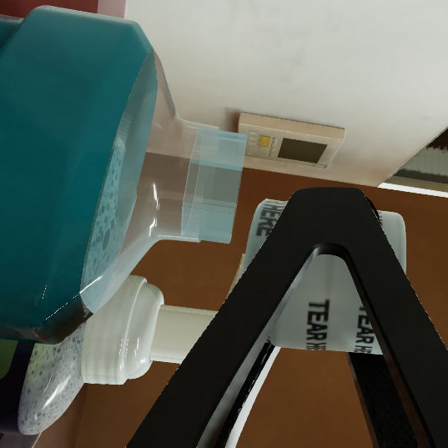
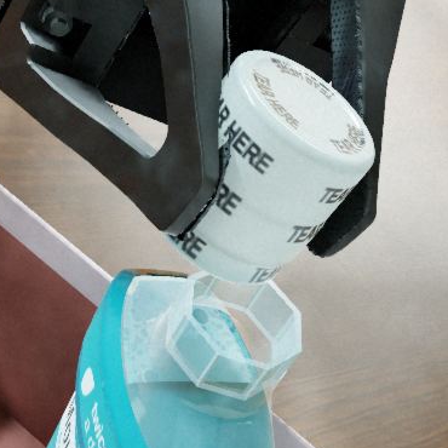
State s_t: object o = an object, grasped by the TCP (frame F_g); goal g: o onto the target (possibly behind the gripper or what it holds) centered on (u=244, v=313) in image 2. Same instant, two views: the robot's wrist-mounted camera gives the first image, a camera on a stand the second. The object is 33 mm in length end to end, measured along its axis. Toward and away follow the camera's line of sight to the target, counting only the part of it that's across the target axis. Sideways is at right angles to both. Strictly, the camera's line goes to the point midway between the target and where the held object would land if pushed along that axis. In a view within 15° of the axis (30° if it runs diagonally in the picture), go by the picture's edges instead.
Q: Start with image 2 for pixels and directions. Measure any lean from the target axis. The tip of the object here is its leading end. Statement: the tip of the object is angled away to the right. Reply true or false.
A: false
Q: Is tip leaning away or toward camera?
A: toward
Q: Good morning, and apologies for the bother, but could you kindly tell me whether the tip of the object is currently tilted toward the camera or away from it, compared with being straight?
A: Toward
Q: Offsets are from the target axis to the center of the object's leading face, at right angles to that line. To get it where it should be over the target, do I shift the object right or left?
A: right
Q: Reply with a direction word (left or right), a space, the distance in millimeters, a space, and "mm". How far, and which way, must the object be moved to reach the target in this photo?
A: right 14.4 mm
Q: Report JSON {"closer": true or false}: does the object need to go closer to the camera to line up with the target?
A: {"closer": true}
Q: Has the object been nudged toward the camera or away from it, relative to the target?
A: Away from it
